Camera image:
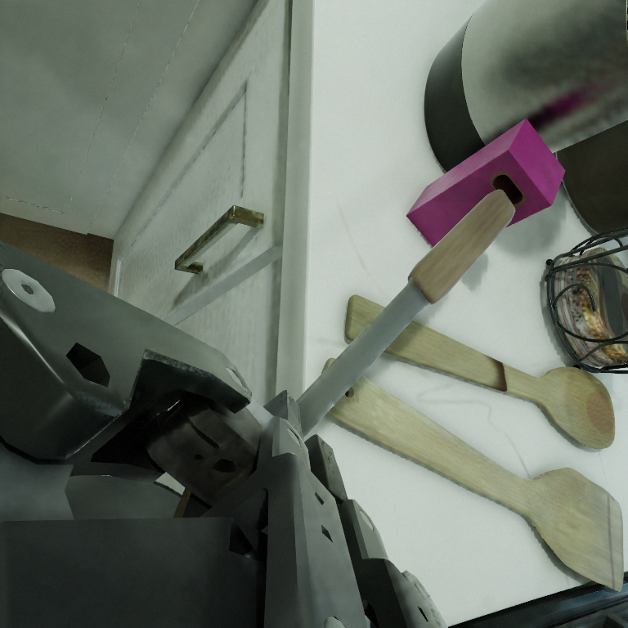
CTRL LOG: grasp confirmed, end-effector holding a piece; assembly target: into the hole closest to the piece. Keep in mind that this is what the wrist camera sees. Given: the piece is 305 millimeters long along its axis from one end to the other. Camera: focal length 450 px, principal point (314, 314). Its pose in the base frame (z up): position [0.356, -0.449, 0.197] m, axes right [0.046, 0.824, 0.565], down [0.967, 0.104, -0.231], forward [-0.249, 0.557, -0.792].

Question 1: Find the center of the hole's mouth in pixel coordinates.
(507, 189)
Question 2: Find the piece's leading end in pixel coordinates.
(505, 201)
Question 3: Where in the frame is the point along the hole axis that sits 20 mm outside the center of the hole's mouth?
(498, 208)
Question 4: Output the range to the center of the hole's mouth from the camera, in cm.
29.5 cm
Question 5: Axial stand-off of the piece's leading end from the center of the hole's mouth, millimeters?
15.6 mm
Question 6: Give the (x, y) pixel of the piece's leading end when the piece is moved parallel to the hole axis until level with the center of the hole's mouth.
(512, 187)
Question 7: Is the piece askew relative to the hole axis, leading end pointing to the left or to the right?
right
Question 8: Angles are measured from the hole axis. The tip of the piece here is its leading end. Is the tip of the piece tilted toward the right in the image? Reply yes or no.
yes
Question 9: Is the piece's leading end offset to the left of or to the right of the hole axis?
right
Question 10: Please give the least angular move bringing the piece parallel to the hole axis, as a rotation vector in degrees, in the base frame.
[-2, -2, 10]
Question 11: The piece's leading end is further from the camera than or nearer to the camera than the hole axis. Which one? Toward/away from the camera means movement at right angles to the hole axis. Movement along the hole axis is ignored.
nearer
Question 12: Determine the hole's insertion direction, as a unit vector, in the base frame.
[-0.76, 0.65, 0.00]
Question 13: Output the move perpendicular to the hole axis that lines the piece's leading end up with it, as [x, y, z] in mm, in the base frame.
[0.2, 0.2, -3.1]
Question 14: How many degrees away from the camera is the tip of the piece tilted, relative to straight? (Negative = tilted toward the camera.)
4°
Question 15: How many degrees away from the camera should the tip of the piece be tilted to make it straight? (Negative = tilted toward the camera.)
-4°
